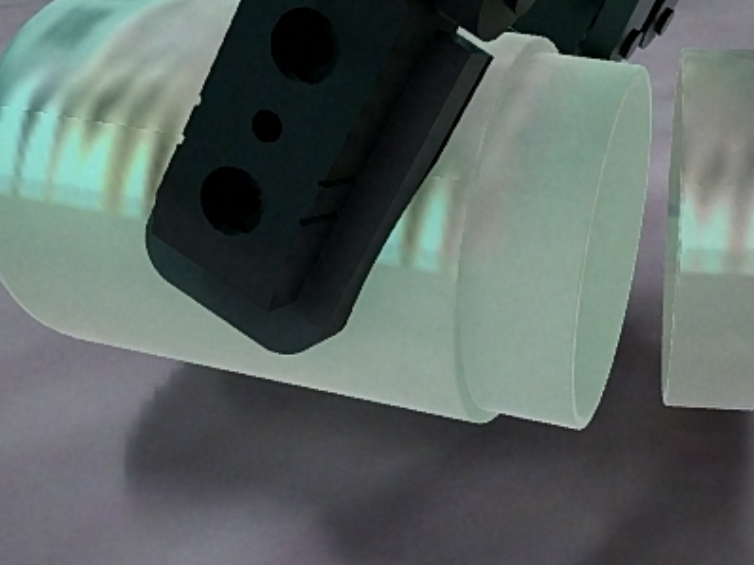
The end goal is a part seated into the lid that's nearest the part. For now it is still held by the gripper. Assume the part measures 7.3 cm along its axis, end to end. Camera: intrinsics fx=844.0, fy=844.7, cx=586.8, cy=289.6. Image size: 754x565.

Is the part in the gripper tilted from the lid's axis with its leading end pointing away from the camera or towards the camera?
Towards
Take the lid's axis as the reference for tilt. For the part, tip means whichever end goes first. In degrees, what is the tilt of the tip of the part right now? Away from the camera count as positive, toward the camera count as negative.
-6°
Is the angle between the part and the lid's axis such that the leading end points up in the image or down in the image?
Down
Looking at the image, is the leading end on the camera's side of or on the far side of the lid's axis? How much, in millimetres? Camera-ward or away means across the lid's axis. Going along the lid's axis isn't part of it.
Hard to tell from this view: somewhere between 25.0 mm to the camera's side and 4.0 mm to the far side. I'd look again from closer, or from another side.
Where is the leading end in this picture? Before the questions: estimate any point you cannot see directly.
[616, 250]
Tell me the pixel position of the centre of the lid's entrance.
[671, 229]
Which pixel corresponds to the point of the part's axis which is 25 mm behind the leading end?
[433, 219]
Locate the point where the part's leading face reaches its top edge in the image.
[647, 69]
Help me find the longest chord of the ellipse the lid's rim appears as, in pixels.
335
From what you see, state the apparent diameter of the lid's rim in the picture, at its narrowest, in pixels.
13
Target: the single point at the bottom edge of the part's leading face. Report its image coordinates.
[587, 425]
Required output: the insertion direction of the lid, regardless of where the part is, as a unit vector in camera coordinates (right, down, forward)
[1.00, 0.05, -0.06]
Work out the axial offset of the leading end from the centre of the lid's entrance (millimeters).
7.3
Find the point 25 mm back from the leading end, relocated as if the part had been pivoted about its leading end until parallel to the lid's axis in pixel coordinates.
[425, 242]
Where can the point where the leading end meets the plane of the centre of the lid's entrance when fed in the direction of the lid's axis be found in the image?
[673, 253]
